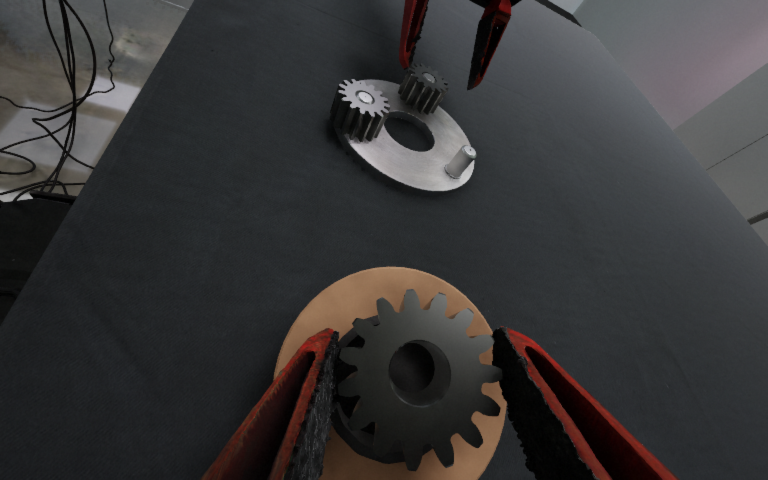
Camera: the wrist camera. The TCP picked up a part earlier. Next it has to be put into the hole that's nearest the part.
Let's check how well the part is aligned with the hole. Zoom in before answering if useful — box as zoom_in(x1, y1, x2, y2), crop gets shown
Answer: zoom_in(290, 170, 600, 480)
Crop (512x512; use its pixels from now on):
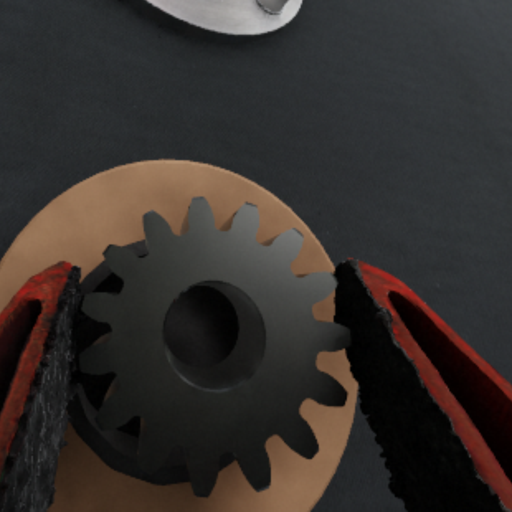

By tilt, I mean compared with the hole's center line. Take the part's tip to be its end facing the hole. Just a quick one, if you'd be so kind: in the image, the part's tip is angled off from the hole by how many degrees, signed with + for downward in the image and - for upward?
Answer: +4°

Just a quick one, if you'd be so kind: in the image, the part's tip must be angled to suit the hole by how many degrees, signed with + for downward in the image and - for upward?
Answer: -4°

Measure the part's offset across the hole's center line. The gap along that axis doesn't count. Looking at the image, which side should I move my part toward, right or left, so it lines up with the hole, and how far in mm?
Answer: Left, 3.6 mm

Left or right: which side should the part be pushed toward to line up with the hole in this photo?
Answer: left

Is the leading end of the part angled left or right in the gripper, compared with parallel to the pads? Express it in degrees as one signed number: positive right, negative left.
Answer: -1

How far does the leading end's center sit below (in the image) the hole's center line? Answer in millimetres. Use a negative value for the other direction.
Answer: -6.8

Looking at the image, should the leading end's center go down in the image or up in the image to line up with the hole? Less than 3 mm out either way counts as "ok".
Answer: down

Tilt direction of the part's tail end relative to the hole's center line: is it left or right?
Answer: left

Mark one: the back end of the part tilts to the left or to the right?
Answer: left
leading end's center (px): (200, 325)
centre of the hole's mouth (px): (173, 352)
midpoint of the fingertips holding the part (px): (205, 285)
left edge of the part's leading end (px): (92, 326)
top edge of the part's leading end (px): (197, 216)
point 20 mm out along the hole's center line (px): (190, 372)
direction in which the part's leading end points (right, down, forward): [0.00, 0.32, 0.95]

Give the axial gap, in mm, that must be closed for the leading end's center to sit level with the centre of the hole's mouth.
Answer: Can't tell exactly from nearly end-on: roughly 1 to 15 mm. A look from the side would settle it.
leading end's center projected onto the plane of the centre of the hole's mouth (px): (189, 318)
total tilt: 8°
